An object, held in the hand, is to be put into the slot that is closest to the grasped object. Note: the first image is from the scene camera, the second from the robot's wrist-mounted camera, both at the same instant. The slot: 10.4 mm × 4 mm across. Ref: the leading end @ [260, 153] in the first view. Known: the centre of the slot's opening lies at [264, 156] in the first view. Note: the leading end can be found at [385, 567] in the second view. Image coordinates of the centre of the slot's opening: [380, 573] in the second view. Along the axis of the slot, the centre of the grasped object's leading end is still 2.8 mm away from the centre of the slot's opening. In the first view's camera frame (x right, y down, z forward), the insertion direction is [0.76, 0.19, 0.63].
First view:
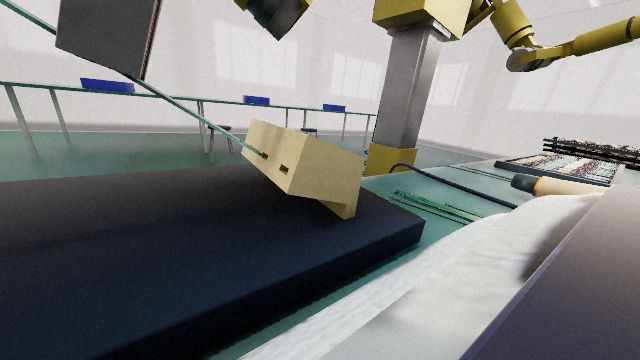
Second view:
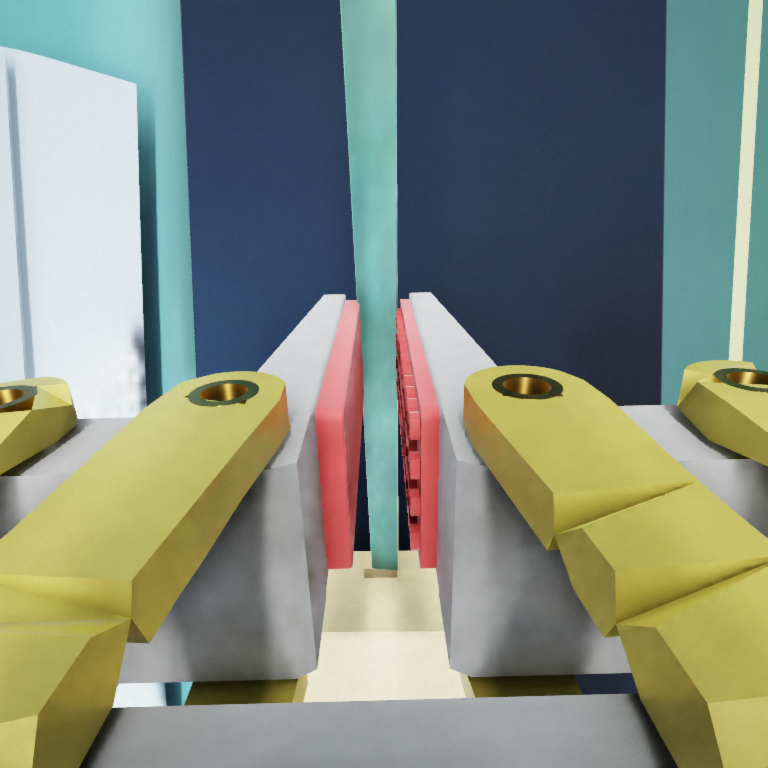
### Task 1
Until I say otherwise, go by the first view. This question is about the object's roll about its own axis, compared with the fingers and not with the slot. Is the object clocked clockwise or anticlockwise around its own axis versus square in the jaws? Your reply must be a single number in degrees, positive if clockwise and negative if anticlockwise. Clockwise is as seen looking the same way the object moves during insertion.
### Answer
8

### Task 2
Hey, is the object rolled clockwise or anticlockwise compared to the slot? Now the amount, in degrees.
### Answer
6 degrees clockwise

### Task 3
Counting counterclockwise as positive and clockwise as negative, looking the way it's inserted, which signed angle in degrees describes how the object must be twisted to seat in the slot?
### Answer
6°

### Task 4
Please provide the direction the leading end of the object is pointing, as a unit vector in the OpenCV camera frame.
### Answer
[0.65, 0.42, 0.63]

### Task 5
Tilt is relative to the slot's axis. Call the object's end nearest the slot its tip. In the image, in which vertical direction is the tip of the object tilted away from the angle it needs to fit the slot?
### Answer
Down

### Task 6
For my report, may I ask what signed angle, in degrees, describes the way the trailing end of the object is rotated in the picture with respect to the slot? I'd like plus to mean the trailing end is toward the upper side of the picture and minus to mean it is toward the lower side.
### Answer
+15°

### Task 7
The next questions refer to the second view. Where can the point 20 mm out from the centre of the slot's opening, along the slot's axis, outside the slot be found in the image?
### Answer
[378, 519]

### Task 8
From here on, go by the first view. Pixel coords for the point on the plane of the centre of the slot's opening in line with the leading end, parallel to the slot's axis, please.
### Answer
[264, 154]

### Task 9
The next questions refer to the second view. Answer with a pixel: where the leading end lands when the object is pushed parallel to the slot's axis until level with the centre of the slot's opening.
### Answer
[385, 574]

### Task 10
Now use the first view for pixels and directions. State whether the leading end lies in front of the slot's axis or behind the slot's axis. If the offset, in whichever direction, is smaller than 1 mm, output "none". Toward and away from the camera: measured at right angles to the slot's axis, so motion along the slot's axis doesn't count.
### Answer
behind

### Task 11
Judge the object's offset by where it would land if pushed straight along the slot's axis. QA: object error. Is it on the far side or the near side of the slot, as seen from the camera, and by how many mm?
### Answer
Far side, 1 mm

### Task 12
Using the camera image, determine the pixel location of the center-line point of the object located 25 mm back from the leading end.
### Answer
[225, 133]

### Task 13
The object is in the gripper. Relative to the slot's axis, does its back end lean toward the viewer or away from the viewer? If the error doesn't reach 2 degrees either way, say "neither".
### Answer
neither

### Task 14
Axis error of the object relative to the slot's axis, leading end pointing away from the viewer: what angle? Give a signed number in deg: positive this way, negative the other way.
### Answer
1

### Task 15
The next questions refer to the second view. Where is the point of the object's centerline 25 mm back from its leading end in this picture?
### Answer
[383, 514]

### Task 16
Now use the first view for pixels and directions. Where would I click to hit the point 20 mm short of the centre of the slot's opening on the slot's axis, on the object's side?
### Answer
[234, 148]
